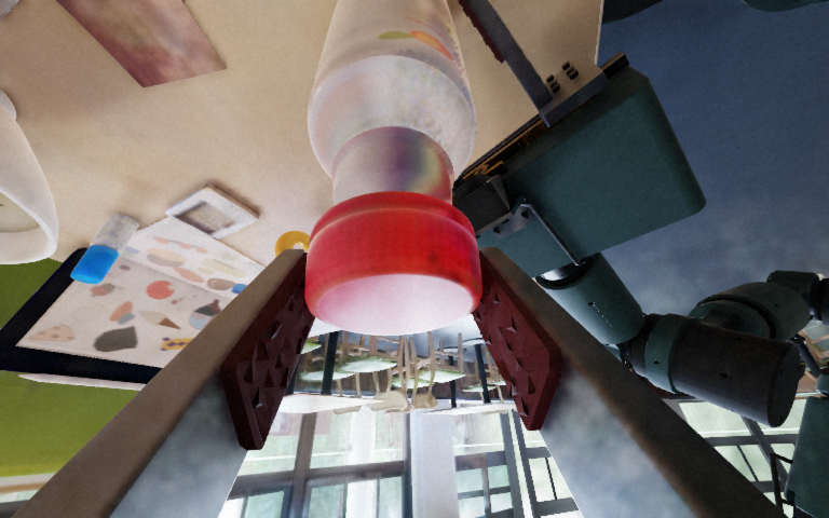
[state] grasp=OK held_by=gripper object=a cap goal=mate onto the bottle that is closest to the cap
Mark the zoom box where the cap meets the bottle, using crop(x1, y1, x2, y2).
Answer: crop(260, 70, 580, 390)
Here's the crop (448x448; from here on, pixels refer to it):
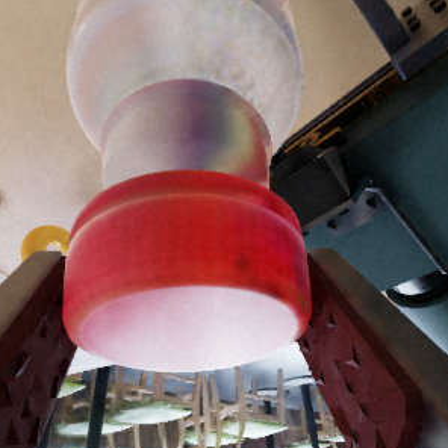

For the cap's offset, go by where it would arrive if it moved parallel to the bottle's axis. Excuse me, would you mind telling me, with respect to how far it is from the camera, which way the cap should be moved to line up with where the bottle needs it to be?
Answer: Farther from the camera

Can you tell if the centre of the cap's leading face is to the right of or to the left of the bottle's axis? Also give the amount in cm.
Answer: right, 0.03 cm
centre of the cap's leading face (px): (188, 250)
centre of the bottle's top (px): (187, 200)
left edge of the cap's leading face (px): (73, 251)
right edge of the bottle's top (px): (269, 201)
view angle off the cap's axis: 55°
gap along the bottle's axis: 1.65 cm
